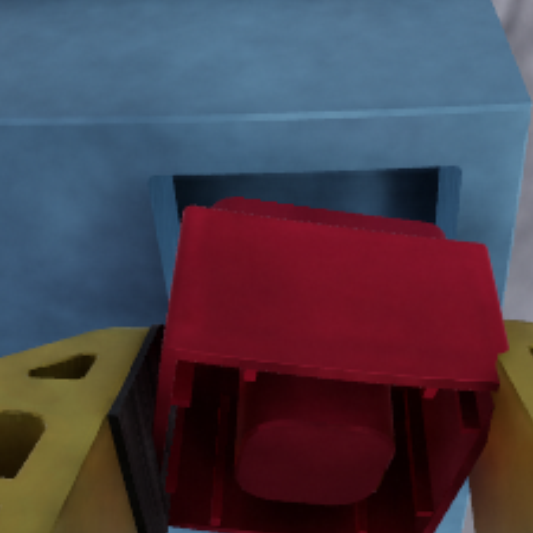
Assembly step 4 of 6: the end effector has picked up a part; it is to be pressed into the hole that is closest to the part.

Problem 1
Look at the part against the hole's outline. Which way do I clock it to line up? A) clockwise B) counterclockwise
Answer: B
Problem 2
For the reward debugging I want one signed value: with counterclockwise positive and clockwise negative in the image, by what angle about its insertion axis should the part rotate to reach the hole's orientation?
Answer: 12°
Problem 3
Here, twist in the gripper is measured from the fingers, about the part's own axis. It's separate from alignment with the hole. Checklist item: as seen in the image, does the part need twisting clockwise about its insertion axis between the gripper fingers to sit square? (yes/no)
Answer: No
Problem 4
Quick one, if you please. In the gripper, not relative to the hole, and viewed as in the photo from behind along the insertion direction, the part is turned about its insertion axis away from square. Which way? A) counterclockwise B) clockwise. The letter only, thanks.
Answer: B
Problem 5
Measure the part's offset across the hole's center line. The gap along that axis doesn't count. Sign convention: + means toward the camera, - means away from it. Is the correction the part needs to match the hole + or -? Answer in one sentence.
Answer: The correction is -.
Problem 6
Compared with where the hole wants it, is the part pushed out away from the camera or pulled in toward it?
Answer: Pulled in
